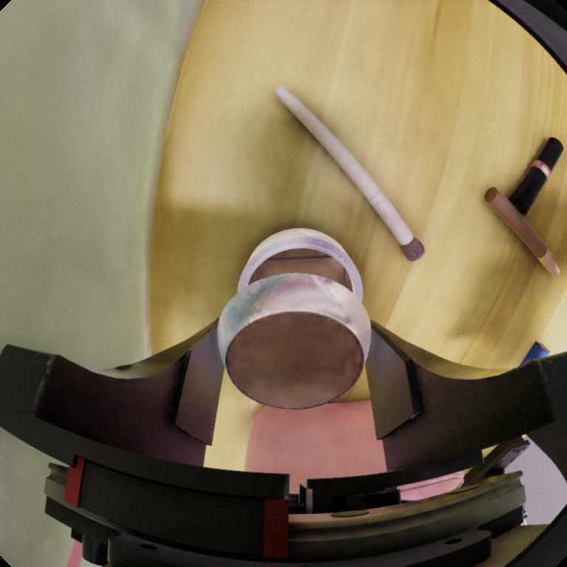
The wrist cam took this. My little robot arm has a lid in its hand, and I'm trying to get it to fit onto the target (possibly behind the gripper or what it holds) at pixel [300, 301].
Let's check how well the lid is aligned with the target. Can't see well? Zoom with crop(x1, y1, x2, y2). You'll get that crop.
crop(180, 200, 440, 460)
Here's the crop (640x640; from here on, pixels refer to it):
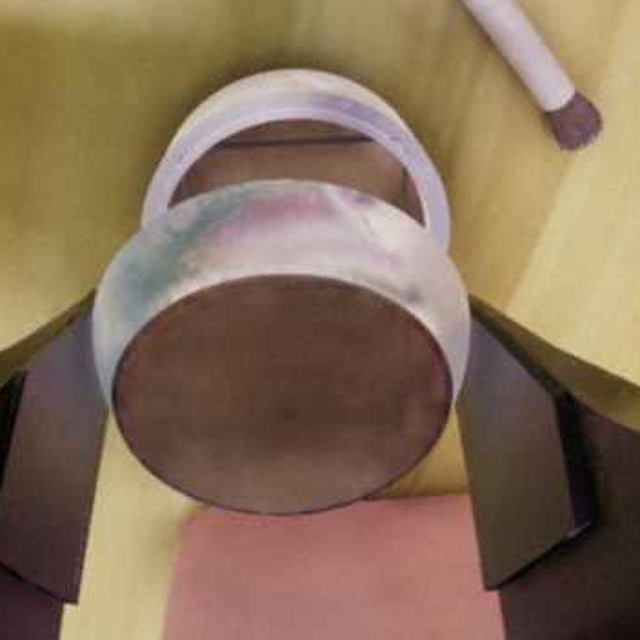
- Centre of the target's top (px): (296, 249)
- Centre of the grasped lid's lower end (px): (281, 353)
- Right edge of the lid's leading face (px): (469, 343)
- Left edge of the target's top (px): (153, 254)
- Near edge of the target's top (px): (292, 109)
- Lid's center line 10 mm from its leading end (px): (281, 388)
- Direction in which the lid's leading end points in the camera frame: [0.02, -0.47, 0.88]
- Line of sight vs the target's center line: 28°
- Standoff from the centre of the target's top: 34.1 mm
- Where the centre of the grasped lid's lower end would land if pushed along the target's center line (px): (280, 268)
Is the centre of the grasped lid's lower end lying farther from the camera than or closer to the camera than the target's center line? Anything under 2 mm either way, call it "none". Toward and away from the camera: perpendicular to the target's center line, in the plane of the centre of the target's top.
Farther
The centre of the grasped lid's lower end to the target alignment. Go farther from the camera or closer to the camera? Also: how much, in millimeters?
4.9 mm closer
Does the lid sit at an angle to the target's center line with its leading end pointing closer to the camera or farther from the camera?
Closer
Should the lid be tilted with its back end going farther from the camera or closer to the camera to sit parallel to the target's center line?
Closer
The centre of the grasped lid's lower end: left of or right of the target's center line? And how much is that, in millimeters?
4.1 mm left
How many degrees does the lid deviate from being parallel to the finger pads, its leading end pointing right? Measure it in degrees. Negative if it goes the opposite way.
0
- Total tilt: 3°
